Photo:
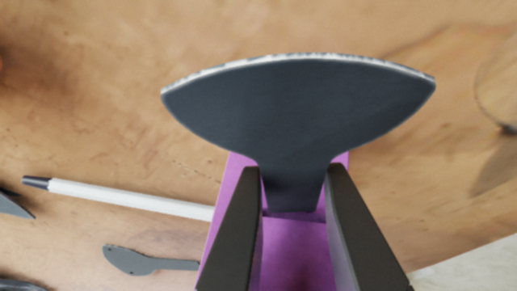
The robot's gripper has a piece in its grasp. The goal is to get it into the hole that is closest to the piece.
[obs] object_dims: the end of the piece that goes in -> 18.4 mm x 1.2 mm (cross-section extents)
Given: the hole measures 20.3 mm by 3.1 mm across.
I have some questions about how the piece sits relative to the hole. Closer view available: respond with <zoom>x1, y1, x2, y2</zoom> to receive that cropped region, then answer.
<zoom>130, 10, 390, 270</zoom>
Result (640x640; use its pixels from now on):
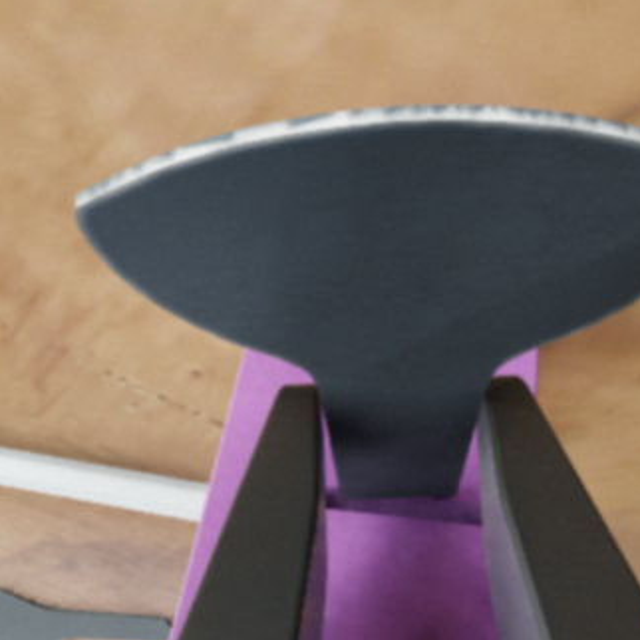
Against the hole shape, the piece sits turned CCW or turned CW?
CCW
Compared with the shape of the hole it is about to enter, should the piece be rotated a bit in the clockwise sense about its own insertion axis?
Yes
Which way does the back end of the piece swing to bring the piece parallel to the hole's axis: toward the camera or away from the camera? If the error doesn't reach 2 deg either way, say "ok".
Away
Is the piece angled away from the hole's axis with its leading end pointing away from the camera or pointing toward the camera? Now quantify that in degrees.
Away, 12 deg
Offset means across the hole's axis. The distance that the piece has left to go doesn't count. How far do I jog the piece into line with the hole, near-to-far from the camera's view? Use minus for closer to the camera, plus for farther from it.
-1.6 mm
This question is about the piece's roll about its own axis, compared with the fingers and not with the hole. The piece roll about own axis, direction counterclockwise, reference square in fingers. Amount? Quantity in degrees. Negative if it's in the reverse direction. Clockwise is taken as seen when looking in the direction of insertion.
0
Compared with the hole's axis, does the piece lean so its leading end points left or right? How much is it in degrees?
Left, 1 deg
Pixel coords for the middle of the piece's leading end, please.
[398, 493]
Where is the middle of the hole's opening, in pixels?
[401, 505]
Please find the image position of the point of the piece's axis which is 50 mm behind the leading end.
[405, 290]
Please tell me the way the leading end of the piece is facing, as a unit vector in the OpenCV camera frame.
[0.05, 0.46, 0.89]
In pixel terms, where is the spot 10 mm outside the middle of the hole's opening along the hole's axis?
[401, 459]
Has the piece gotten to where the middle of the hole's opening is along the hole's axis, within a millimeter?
Yes
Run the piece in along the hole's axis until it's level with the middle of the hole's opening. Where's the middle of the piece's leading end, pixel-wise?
[398, 494]
